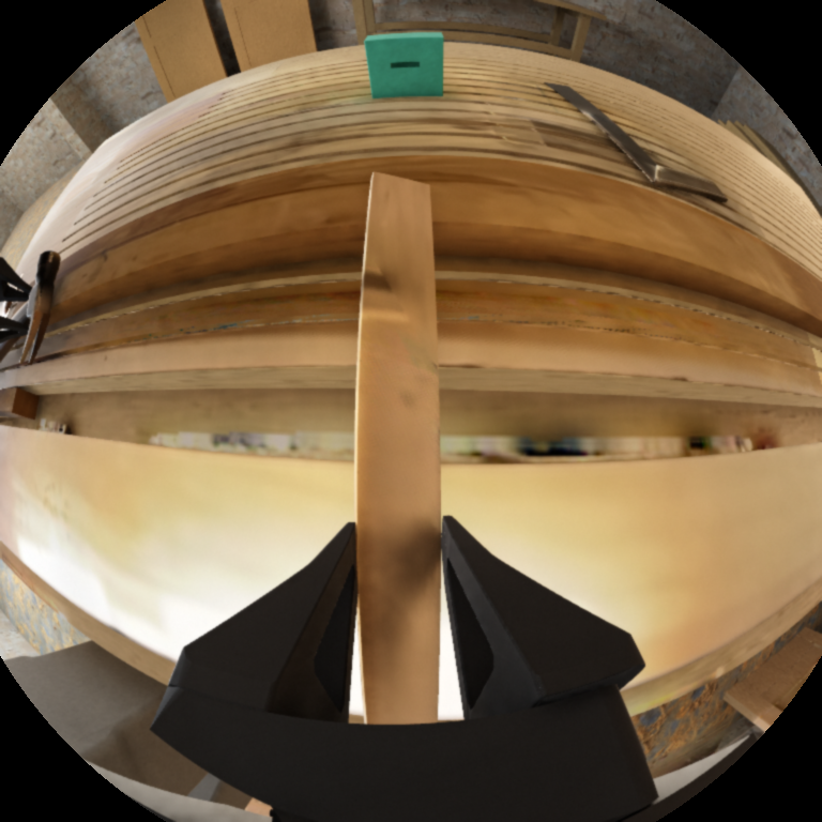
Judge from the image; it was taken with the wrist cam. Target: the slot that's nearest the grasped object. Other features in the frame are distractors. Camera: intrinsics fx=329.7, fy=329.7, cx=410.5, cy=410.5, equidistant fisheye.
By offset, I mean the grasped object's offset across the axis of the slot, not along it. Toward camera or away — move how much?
9.6 mm away from the camera.

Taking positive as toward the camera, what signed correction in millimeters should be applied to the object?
-9.6 mm

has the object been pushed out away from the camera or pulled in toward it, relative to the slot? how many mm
pulled in toward the camera, 9.6 mm

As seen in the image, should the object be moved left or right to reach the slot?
Left

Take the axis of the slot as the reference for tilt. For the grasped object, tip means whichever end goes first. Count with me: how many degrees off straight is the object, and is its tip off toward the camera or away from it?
3 degrees, toward the camera.

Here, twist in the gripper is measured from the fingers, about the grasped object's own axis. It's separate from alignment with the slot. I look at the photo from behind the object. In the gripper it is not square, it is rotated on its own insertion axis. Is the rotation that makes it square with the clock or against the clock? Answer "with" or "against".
against

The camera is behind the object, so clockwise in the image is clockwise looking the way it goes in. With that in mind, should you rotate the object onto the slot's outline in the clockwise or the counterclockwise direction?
Rotate it in the counterclockwise direction.
